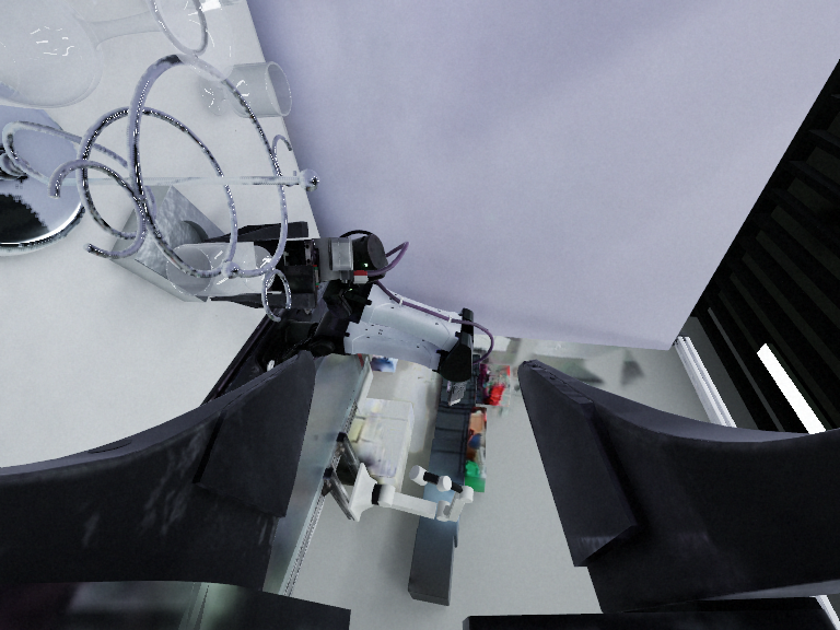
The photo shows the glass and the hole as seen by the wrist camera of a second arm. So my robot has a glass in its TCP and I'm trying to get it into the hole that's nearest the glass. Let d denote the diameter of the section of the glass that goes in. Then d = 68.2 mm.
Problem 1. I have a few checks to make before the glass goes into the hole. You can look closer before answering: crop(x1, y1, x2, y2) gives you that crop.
crop(90, 180, 280, 370)
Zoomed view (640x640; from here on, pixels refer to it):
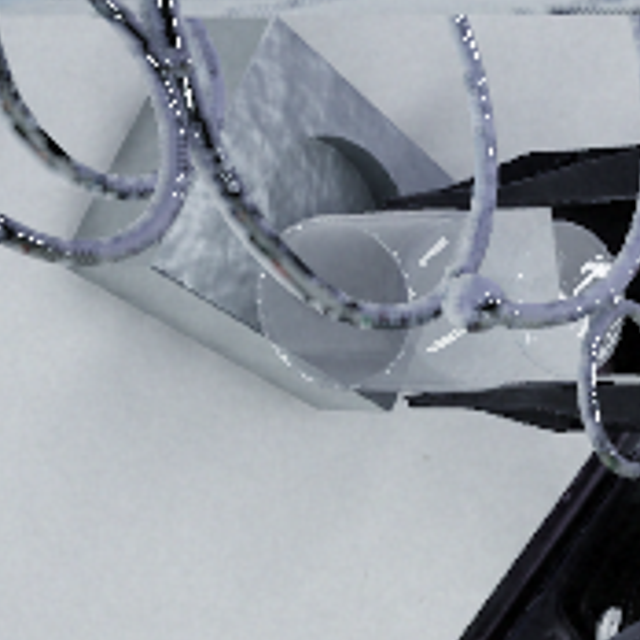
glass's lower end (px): (340, 303)
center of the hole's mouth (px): (339, 229)
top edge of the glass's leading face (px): (332, 216)
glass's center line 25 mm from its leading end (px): (388, 303)
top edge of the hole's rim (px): (333, 135)
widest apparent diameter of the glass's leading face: 178 px
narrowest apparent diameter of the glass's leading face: 155 px
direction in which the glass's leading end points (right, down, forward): [-0.95, -0.02, 0.30]
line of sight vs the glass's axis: 39°
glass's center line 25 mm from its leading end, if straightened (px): (395, 305)
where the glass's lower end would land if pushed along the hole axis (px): (329, 303)
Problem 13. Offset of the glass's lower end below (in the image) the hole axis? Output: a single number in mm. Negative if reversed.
29
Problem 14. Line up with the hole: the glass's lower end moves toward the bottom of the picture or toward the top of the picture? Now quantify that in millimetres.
up, 29 mm
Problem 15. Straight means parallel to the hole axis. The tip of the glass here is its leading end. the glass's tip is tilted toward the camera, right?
no
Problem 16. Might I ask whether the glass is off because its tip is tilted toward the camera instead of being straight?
No
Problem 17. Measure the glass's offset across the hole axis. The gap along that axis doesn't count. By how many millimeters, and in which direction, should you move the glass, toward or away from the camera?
7 mm away from the camera
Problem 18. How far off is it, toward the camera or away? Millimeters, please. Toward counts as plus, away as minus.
+7 mm
